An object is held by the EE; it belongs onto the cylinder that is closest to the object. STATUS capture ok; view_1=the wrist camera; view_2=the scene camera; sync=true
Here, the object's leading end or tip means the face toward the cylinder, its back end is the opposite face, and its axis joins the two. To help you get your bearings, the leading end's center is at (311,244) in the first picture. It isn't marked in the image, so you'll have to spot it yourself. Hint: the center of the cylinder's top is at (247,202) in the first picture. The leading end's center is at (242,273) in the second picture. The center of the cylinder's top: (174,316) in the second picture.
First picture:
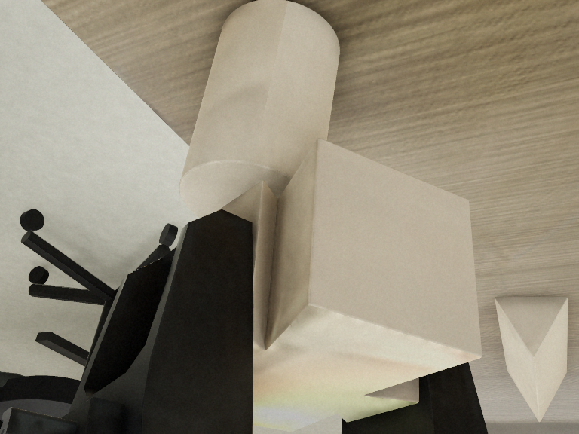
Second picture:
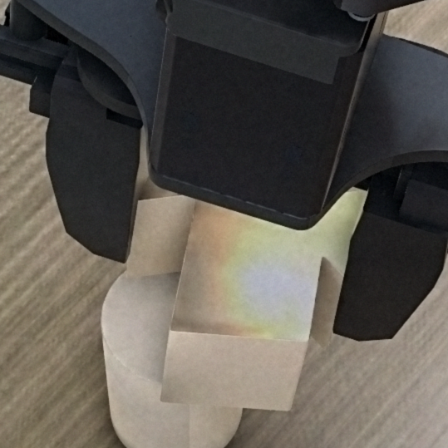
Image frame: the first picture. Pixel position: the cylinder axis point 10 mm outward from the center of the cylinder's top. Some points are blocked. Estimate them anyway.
(238,244)

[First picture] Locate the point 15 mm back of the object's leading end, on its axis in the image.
(307,312)

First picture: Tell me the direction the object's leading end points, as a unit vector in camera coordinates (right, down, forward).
[0.06, -0.85, 0.53]

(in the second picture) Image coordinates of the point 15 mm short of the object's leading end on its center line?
(249,235)

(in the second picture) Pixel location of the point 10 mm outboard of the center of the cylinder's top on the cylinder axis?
(173,294)

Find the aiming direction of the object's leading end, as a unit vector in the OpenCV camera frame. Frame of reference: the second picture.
[-0.17, 0.54, 0.82]

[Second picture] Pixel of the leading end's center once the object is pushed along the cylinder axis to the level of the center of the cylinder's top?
(241,291)

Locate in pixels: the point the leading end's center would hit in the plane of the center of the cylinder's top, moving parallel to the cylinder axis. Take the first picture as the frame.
(316,209)

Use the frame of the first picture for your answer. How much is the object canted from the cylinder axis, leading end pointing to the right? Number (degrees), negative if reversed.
-5

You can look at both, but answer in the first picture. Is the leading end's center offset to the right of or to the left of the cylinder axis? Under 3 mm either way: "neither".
right

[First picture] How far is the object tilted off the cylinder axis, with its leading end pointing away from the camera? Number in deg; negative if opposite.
1

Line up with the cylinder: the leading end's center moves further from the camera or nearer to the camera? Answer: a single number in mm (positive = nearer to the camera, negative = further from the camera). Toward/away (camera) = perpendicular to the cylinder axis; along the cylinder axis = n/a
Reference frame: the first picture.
-2.2

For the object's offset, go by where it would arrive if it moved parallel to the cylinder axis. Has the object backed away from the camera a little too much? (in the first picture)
No
